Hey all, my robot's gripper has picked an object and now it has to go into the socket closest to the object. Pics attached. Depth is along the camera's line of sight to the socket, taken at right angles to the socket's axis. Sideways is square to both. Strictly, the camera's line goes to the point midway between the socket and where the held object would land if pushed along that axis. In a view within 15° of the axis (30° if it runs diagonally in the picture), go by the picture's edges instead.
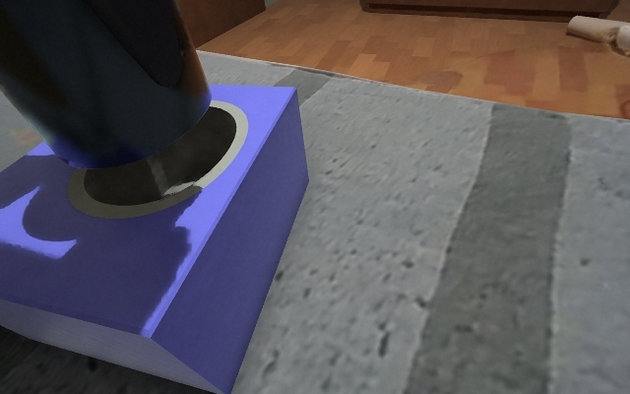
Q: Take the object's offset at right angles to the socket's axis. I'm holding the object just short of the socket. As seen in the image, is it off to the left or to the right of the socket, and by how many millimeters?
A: To the left, 1.5 mm
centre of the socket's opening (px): [165, 146]
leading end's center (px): [141, 117]
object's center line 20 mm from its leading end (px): [87, 23]
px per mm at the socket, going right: 4.2
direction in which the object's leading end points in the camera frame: [0.10, 0.69, 0.72]
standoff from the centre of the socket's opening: 8.8 mm
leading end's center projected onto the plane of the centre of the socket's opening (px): [158, 147]
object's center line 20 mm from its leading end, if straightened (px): [88, 23]
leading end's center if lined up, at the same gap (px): [149, 116]
